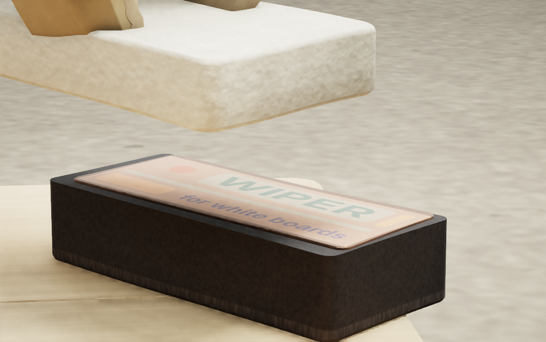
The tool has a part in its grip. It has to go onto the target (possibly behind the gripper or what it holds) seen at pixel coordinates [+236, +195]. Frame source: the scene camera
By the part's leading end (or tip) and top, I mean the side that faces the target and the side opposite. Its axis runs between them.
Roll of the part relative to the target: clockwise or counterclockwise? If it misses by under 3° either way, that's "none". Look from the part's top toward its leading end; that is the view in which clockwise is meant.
none

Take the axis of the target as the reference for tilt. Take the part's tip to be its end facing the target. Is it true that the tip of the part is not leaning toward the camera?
Yes

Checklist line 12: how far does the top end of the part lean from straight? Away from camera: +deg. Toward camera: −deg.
-2.9°

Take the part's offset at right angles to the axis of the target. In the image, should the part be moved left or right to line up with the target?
Right

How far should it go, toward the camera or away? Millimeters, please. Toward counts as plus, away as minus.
-24.3 mm

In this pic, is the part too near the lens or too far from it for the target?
Too near

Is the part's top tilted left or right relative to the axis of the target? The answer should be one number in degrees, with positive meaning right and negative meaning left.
1.4
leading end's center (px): (156, 76)
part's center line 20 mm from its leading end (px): (157, 11)
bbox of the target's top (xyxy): [51, 156, 431, 246]
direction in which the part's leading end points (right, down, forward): [-0.03, 0.96, 0.29]
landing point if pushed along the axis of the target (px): (158, 216)
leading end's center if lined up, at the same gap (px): (236, 62)
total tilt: 3.2°
